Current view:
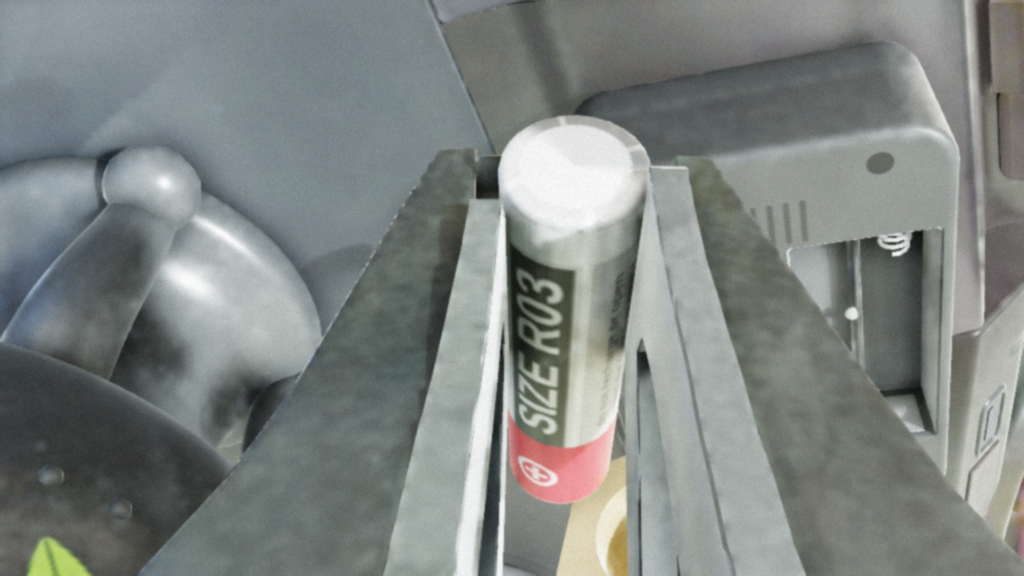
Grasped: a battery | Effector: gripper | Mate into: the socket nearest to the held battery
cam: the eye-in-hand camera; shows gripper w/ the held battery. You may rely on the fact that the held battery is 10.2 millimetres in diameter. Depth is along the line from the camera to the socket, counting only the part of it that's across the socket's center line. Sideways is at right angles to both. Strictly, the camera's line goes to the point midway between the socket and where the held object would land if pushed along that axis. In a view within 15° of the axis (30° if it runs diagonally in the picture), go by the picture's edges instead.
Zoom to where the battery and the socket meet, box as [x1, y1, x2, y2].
[240, 16, 800, 576]
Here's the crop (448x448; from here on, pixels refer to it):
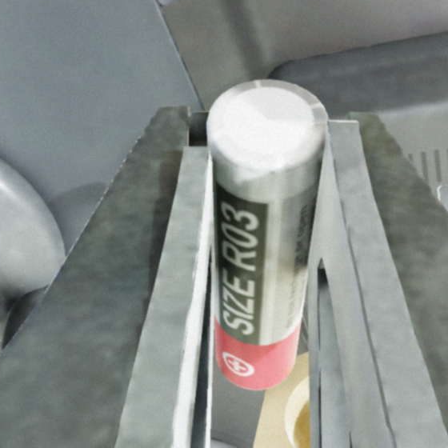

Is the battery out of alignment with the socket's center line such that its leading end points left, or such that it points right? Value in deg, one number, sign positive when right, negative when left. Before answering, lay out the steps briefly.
Leading end at [255, 358]
30 mm back along its center line: [262, 222]
If it were straight, that would be at [181, 231]
The difference has a component of 76.0 px right
At about 10.14 px/mm, that's 76.0 / 10.14 = 7.5 mm
Its tail end leans asin(7.5 / 30) = 14° that way, so its leading end points left
=> -14

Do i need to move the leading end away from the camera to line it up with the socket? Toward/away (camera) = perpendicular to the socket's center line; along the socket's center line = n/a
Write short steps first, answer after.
Leading end at [255, 358], socket at [335, 415]
Gap along the axis ≈ 8.7 mm
Pushed straight in, it lands at [270, 385]
Its miss has a component of 57.3 px away from the camera
Scale that way ≈ 6.99 px/mm
Offset = 57.3 / 6.99 = 8.2 mm
=> no

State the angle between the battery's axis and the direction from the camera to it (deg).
26
